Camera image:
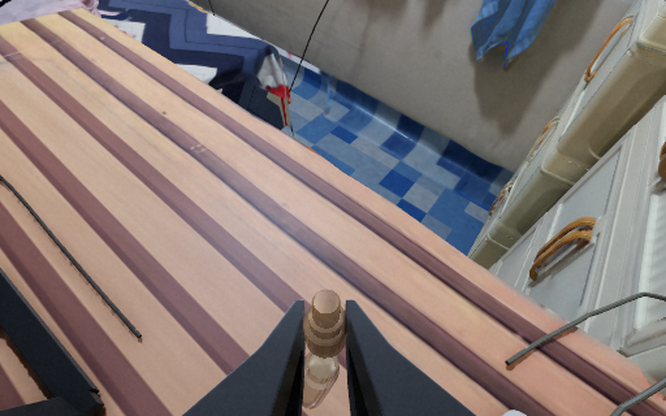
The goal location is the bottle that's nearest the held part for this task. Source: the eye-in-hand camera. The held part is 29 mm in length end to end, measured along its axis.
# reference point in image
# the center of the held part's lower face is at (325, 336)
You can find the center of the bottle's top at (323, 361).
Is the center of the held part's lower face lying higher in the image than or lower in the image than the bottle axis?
Higher
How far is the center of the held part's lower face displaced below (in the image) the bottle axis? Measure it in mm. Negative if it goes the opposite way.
-6.7
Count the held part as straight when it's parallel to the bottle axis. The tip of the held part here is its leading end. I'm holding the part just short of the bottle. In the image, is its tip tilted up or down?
Down
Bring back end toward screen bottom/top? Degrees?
Toward screen bottom, 1.5°
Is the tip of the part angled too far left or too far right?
Too far right
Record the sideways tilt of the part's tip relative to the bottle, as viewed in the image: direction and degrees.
Right, 5.1°
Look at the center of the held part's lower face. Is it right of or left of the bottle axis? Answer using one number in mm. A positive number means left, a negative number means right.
-0.3
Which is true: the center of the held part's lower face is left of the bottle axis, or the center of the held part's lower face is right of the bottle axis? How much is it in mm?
Right, 0.3 mm
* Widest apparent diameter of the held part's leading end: 42 px
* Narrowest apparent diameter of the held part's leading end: 41 px
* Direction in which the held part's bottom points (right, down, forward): [-0.02, 0.62, 0.78]
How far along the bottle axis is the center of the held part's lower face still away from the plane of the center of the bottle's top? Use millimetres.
Hard to tell when looking along the axis: roughly 2 to 15 mm. A side view would settle it.
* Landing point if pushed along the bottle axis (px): (324, 341)
